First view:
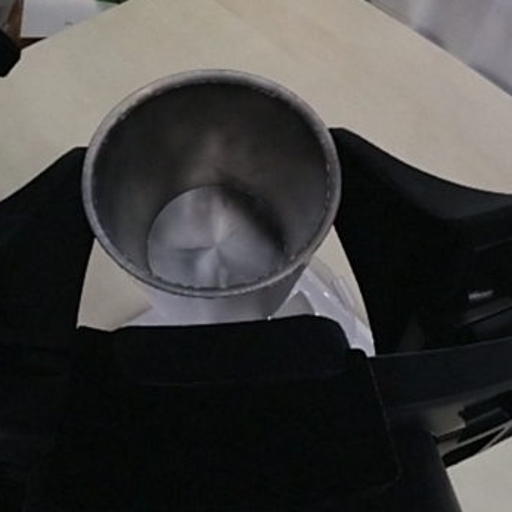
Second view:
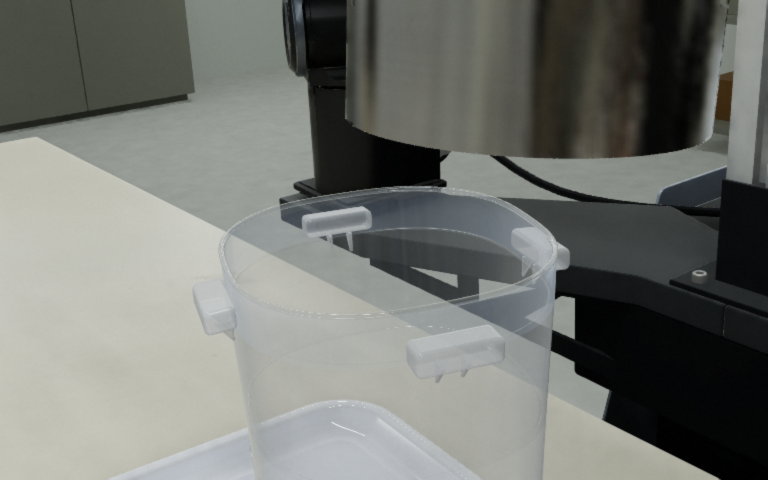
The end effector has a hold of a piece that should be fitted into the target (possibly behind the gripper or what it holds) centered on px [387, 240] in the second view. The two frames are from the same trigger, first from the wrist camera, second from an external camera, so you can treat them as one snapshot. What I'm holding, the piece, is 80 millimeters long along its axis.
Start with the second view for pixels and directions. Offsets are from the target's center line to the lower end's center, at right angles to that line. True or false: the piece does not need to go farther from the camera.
False
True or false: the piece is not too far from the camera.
True
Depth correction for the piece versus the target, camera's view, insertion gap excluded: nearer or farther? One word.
farther
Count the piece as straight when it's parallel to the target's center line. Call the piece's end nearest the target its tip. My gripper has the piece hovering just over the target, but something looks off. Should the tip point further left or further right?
Further right.
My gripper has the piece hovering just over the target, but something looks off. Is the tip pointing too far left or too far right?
Too far left.
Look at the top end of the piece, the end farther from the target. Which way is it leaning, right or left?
Right
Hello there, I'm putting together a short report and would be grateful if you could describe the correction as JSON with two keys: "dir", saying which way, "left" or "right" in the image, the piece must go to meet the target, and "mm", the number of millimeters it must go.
{"dir": "left", "mm": 29.0}
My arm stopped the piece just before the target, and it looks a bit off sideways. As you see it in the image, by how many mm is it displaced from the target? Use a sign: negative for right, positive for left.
-29.0 mm
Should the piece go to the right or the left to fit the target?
It should go to the left.
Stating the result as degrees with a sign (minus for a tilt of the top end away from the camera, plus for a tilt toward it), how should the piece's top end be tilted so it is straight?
+3°
